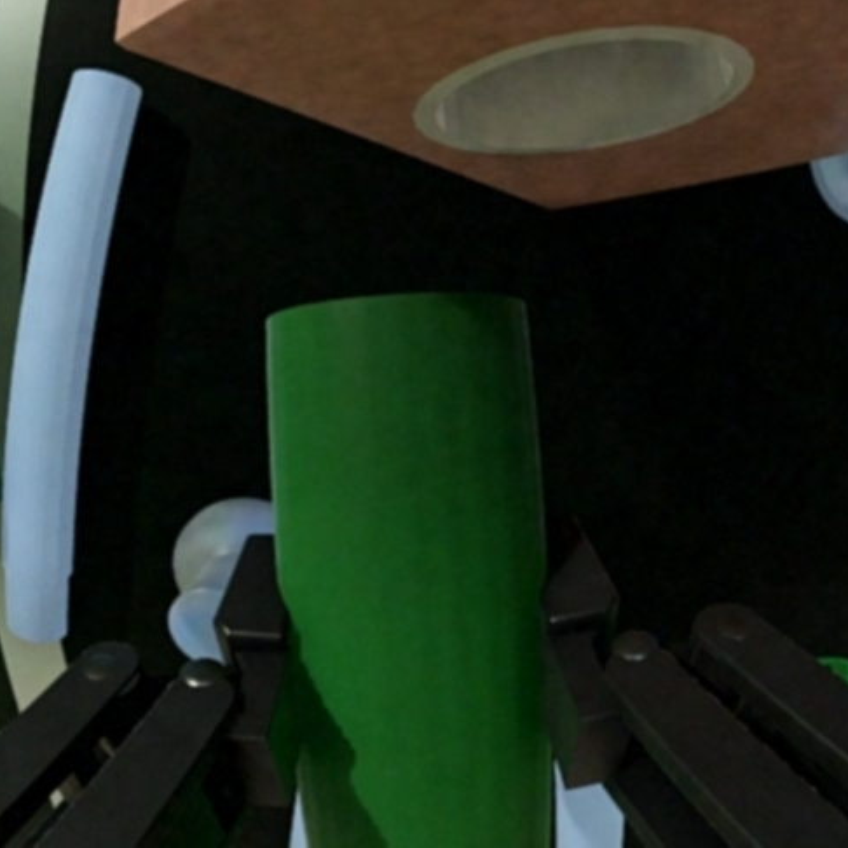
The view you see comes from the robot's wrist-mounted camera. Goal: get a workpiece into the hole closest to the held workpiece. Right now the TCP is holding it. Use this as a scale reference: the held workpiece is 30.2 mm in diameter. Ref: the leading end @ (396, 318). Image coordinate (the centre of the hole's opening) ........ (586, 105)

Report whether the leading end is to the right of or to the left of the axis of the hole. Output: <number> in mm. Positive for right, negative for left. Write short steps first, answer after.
Leading end at (396, 318), hole at (586, 105)
Gap along the axis ≈ 21.8 mm
Pushed straight in, it lands at (384, 141)
Its miss has a component of 206.0 px left
Scale that way ≈ 8.43 px/mm
Offset = 206.0 / 8.43 = 24.4 mm
Final answer: -24.4

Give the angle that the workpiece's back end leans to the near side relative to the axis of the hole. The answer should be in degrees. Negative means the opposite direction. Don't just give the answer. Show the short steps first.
If it were straight, the workpiece would be seen about 90° from end-on
It's seen about 81° from end-on
Its back end leans 90 - 81 = 9° to the near side, so its leading end points to the far side
Final answer: 9

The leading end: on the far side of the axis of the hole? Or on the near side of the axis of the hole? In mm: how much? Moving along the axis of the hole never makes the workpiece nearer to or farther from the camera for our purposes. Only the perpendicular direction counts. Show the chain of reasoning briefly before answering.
Leading end at (396, 318), hole at (586, 105)
Gap along the axis ≈ 21.8 mm
Pushed straight in, it lands at (384, 141)
Its miss has a component of 13.9 px to the far side
Scale that way ≈ 2.59 px/mm
Offset = 13.9 / 2.59 = 5.4 mm
Final answer: Far side, 5.4 mm

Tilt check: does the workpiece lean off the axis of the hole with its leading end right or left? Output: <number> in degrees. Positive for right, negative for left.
-1

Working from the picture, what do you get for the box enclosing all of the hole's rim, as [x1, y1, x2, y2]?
[437, 39, 731, 148]

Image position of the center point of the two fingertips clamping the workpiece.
(412, 588)

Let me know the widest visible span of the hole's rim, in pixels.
299 px

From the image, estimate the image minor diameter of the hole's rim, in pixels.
100 px

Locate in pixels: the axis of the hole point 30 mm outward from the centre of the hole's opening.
(617, 373)
